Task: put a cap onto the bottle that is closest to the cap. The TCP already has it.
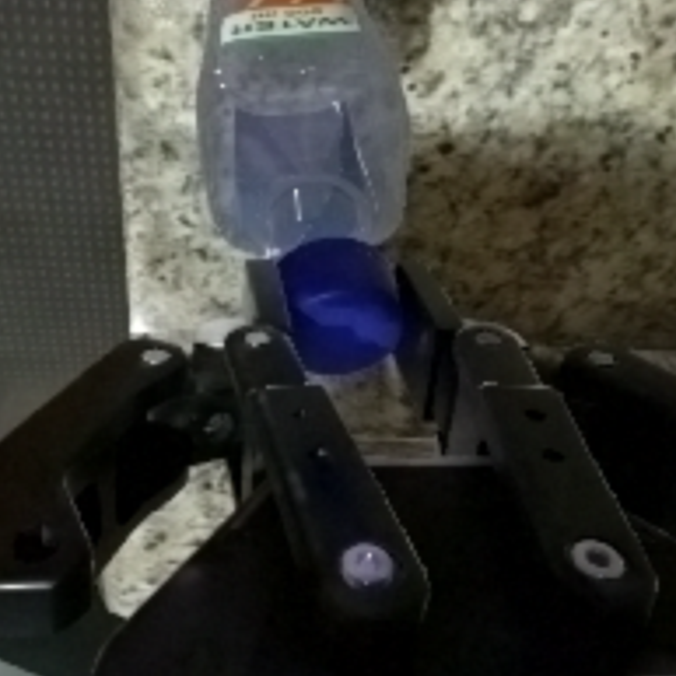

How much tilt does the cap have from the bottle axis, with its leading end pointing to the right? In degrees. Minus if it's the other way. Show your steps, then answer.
Leading end at (330, 284)
10 mm back along its center line: (335, 313)
If it were straight, that would be at (333, 311)
The difference has a component of 0.8 px to the right
At about 4.28 px/mm, that's 0.8 / 4.28 = 0.2 mm
Its rear end leans asin(0.2 / 10) = 1° that way, so its leading end points to the left
So: -1
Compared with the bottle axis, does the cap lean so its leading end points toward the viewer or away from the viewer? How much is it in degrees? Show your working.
If it were straight, the cap would be seen about 40° from end-on
It's seen about 44° from end-on
Its rear end leans 44 - 40 = 4° away from the viewer, so its leading end points toward the viewer
So: 4° toward
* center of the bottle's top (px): (318, 257)
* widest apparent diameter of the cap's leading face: 127 px
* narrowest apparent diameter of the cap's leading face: 91 px
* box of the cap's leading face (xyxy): [267, 235, 393, 328]
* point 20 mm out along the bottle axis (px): (324, 307)
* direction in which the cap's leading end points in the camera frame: [-0.04, -0.69, 0.72]
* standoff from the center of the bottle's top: 11.8 mm
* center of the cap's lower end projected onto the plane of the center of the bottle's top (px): (326, 255)
